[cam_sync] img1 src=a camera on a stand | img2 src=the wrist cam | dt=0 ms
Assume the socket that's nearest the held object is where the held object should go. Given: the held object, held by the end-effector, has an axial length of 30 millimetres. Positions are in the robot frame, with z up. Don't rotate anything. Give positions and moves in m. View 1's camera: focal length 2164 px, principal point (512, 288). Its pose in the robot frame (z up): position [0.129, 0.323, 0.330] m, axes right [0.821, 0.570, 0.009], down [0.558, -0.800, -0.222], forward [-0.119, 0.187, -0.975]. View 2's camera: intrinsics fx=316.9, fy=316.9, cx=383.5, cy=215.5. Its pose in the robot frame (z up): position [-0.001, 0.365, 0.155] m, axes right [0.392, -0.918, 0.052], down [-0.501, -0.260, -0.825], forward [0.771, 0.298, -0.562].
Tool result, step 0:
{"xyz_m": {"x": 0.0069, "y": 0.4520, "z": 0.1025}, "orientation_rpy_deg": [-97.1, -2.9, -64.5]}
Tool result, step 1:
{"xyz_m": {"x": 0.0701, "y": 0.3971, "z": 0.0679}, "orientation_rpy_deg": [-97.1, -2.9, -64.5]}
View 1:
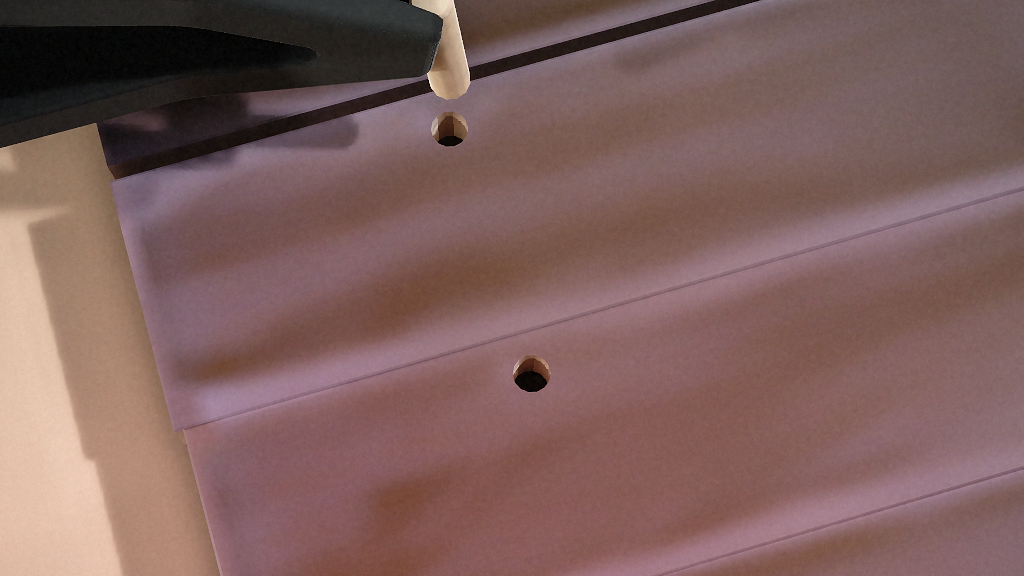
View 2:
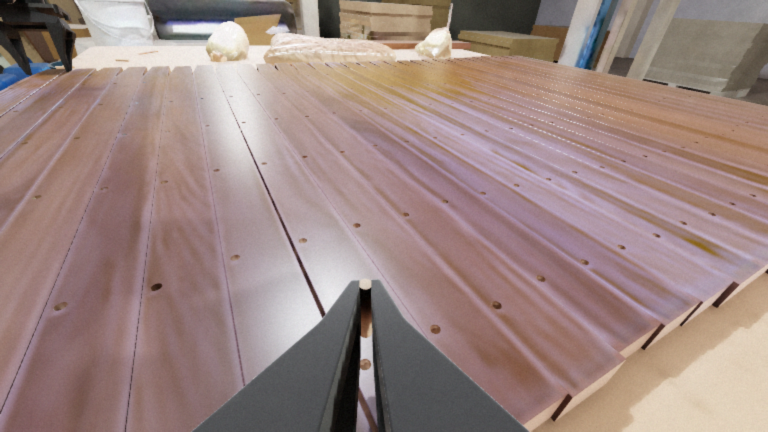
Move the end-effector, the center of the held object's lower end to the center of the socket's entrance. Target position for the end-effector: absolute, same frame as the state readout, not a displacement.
{"x": 0.0697, "y": 0.3967, "z": 0.0460}

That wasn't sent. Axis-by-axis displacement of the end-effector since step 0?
{"x": 0.0632, "y": -0.0549, "z": -0.0346}
